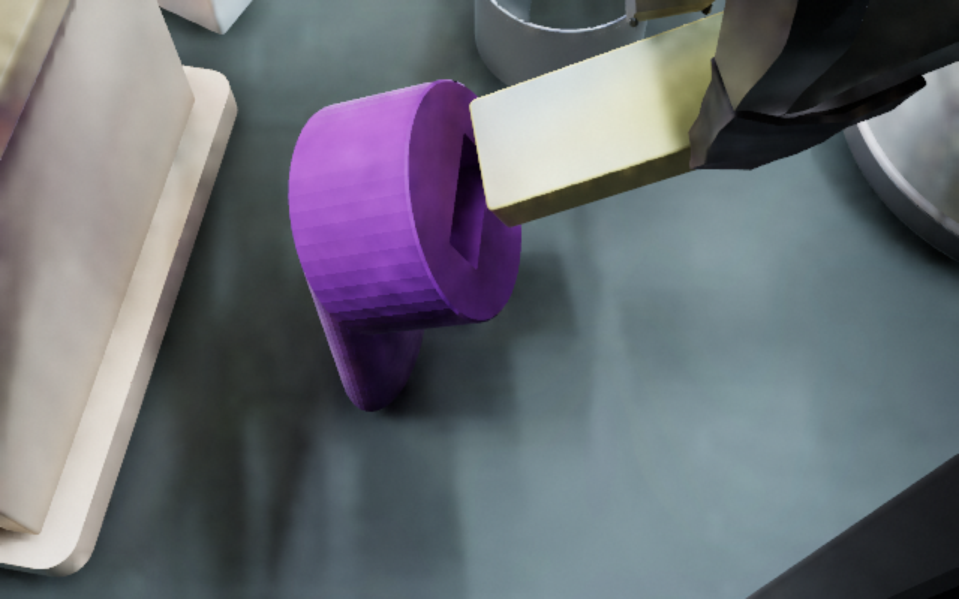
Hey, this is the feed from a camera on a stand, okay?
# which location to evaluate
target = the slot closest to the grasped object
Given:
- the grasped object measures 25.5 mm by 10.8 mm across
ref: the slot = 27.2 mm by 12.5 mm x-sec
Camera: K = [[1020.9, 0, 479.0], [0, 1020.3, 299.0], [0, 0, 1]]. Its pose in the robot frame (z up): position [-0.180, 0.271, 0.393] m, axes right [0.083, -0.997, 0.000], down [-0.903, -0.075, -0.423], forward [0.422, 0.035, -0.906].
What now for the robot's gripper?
Tilt the grasped object's tail end 7.7° down in the image and 10.0° toward the camera, pivoting on its leading end. Roll it 10.3° clockwise, as seen from its tail end. Move the grasped object 7 mm down in the image and 4 mm away from the camera. Then slide it straight in.
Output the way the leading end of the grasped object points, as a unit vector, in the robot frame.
[-0.19, 0.90, -0.38]
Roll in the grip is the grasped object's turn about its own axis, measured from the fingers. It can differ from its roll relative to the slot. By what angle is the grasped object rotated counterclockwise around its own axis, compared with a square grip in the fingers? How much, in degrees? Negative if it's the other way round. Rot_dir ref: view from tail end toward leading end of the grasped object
5.4
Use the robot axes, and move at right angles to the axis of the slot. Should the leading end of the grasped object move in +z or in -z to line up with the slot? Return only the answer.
-z
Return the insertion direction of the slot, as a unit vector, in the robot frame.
[0.02, 0.89, -0.45]
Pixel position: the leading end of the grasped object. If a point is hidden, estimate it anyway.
(486, 165)
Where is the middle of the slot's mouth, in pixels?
(470, 201)
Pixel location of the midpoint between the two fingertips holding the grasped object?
(679, 93)
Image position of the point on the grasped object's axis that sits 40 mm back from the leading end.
(676, 102)
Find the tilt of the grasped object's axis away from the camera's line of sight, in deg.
75.2°
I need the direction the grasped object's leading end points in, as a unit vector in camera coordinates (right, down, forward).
[-0.92, 0.27, 0.30]
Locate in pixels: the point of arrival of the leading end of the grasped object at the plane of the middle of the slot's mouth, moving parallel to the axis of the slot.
(456, 171)
